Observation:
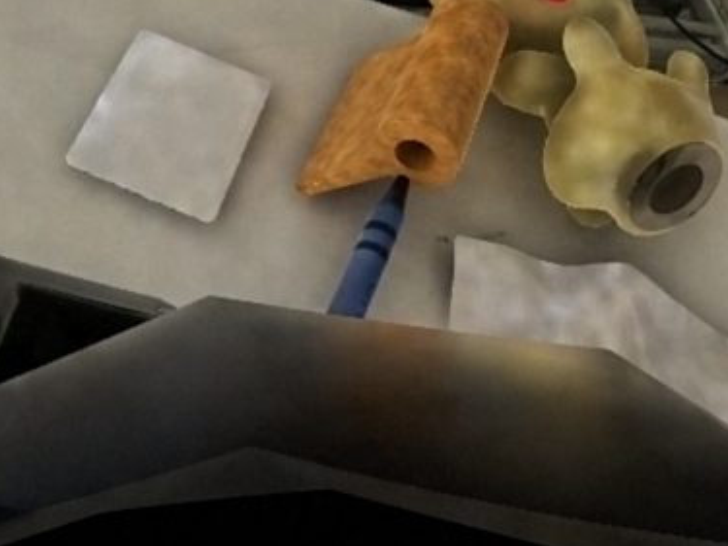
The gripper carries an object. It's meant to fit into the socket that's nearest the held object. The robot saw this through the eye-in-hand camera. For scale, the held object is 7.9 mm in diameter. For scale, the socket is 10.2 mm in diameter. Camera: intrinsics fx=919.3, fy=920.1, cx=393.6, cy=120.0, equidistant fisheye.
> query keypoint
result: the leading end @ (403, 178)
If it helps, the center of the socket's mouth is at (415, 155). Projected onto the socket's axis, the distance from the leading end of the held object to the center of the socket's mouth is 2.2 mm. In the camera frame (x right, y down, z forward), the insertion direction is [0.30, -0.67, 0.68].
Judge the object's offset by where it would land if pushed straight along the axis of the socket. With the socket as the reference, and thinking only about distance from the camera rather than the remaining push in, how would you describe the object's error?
Further from the camera than the target

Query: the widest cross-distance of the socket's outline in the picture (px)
44

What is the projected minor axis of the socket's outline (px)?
29

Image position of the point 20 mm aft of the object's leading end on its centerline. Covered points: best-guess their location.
(376, 241)

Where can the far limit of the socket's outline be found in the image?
(410, 169)

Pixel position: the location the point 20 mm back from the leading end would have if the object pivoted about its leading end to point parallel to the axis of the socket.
(377, 241)

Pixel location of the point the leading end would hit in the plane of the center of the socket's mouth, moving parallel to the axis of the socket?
(406, 172)

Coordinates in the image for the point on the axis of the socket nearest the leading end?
(412, 162)
